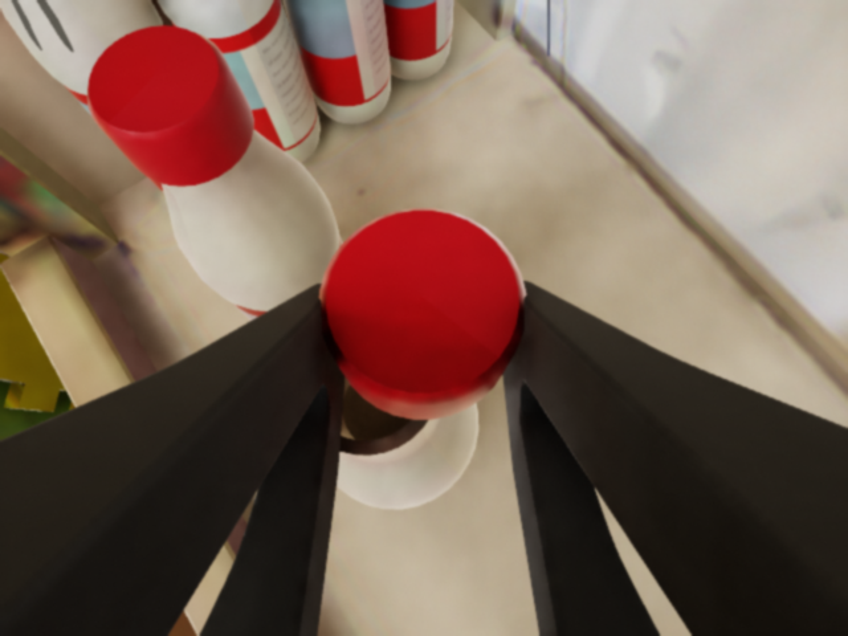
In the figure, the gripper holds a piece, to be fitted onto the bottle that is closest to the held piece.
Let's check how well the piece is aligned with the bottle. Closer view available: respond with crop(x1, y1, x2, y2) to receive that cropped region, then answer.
crop(200, 110, 590, 500)
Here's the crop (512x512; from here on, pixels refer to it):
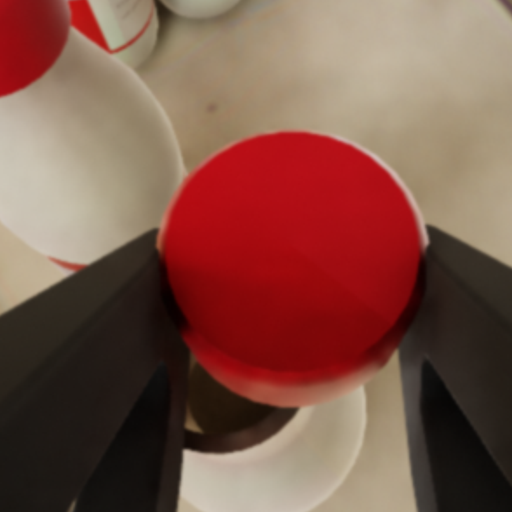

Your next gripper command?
Shift the piece 8 mm to the left and 6 mm toward the bottom of the picture. Then push it straight on.

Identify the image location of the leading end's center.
(293, 289)

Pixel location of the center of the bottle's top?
(219, 354)

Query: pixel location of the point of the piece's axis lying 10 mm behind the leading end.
(292, 261)

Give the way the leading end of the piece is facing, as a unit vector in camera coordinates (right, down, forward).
[0.00, 0.29, 0.96]

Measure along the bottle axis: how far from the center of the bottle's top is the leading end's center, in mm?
Can't tell exactly when looking along the axis: about 0 to 6 mm. A look from the side would settle it.

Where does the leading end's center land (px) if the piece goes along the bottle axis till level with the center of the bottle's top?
(293, 297)
